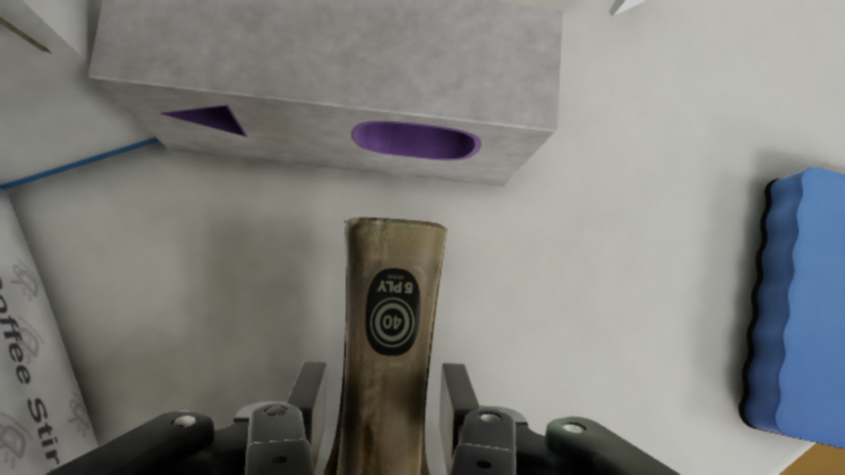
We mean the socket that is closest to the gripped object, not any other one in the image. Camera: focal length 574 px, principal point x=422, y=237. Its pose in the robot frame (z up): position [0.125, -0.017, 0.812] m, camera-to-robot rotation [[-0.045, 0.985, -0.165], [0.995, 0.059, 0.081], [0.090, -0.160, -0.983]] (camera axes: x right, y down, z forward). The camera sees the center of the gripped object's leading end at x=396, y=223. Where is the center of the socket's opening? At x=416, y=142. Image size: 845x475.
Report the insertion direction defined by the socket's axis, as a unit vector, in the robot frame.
[-1.00, 0.04, 0.00]

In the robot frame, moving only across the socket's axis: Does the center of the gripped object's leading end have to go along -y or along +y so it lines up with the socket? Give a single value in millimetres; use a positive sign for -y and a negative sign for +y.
-4

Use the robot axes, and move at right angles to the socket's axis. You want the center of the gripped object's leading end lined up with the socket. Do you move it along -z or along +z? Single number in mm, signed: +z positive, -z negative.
-1

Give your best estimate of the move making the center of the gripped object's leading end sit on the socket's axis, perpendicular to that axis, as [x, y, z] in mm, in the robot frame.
[0.2, 4.1, -0.6]

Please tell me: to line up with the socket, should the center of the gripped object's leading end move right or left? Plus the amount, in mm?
Right, 4 mm

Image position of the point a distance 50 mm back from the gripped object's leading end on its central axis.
x=381, y=379

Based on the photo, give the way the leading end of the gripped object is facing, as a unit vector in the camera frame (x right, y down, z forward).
[0.08, -0.99, 0.14]

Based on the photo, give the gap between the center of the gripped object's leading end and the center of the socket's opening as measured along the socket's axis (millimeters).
28 mm

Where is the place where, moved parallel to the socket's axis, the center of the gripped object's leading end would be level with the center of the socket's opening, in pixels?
x=404, y=140
